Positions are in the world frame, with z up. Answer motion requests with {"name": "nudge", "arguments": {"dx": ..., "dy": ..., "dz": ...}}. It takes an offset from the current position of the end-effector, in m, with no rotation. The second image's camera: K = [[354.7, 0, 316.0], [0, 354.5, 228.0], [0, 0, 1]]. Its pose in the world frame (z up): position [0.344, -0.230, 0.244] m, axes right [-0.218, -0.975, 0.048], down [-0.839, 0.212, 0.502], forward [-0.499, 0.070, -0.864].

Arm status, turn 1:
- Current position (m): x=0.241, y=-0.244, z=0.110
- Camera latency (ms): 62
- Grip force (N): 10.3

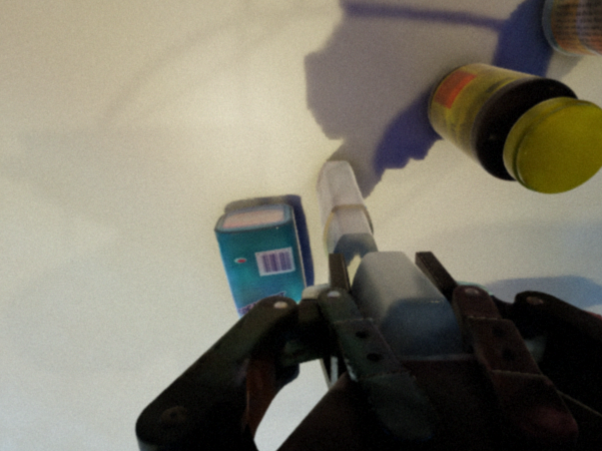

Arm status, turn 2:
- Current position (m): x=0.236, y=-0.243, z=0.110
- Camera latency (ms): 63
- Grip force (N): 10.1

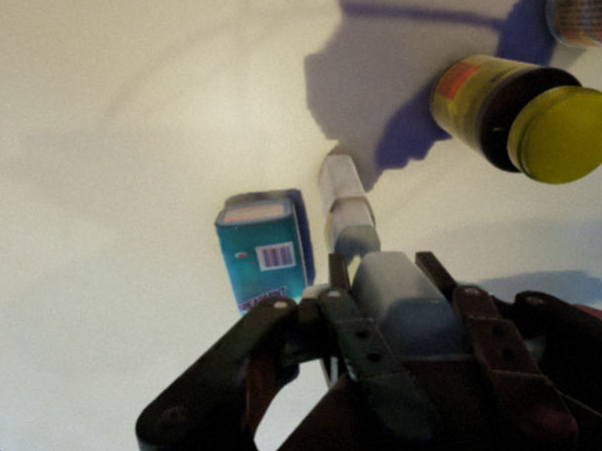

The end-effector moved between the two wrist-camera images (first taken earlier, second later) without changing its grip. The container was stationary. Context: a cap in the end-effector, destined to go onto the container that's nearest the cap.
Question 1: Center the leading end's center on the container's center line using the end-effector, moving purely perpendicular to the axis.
{"name": "nudge", "arguments": {"dx": 0.000, "dy": 0.006, "dz": 0.000}}
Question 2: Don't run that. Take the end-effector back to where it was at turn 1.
{"name": "nudge", "arguments": {"dx": 0.005, "dy": -0.001, "dz": 0.000}}
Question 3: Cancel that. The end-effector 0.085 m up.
{"name": "nudge", "arguments": {"dx": 0.000, "dy": 0.000, "dz": 0.085}}
